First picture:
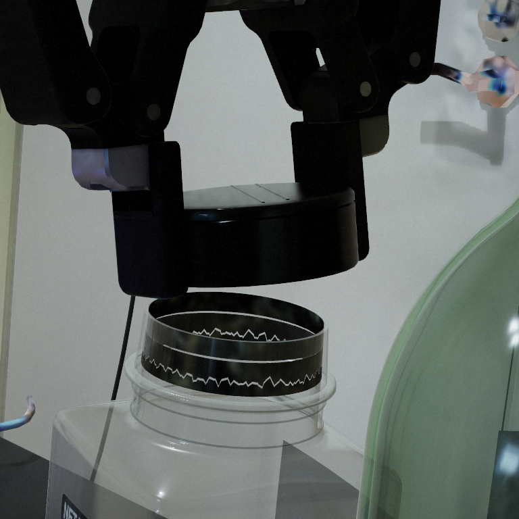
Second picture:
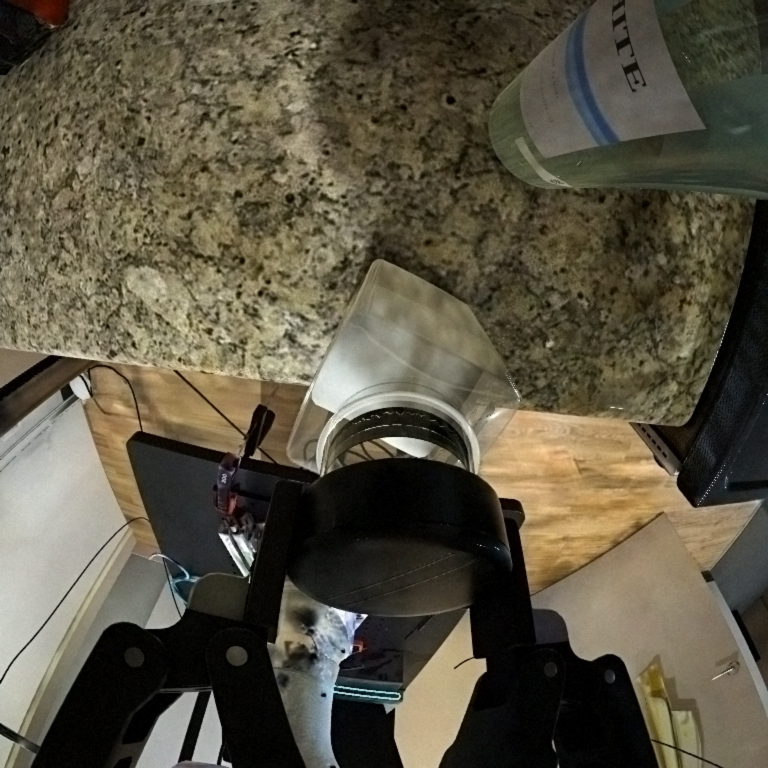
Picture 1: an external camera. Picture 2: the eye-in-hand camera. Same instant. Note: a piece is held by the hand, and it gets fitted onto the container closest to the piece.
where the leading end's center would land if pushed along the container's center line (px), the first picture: (247, 319)

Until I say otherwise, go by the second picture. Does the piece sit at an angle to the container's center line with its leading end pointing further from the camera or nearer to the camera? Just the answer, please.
nearer
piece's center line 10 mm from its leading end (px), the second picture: (399, 554)
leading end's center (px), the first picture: (252, 269)
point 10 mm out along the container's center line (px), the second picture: (396, 522)

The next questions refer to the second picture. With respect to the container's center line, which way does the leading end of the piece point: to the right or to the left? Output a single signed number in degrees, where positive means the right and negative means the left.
-1
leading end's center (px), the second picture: (399, 521)
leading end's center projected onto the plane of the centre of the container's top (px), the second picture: (399, 488)
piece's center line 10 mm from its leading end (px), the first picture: (249, 230)
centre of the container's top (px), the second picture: (397, 497)
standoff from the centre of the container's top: 13.3 mm
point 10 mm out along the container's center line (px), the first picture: (240, 278)

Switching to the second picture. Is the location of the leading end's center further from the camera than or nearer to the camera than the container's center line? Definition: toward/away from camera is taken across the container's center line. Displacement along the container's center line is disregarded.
nearer
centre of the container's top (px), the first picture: (236, 315)
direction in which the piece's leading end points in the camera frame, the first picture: [0.07, 0.99, 0.15]
